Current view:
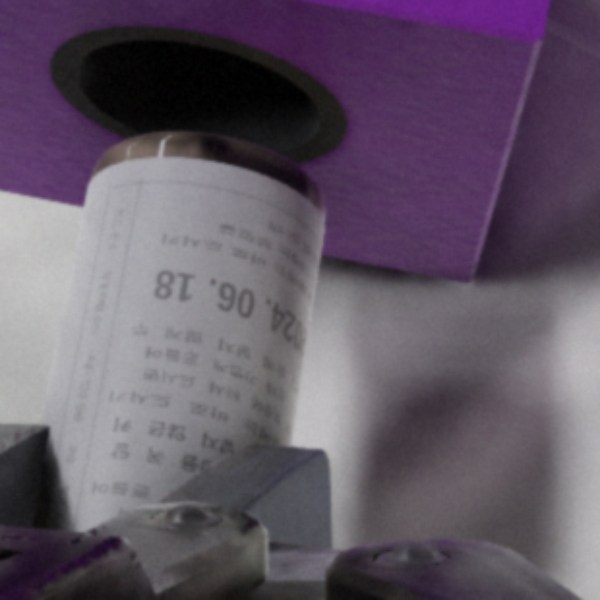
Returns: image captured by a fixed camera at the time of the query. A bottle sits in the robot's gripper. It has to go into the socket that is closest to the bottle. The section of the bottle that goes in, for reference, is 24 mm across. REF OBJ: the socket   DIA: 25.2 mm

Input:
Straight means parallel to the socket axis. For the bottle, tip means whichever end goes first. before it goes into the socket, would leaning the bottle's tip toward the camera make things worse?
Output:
no

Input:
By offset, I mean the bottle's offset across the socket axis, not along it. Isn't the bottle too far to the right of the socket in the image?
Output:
Yes

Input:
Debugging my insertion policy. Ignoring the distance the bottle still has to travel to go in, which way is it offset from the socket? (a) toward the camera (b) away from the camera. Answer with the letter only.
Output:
b

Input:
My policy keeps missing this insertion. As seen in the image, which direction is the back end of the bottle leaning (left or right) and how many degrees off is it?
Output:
Right, 3 degrees

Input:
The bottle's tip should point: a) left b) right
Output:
b

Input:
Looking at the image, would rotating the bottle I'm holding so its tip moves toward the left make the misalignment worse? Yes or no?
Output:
Yes
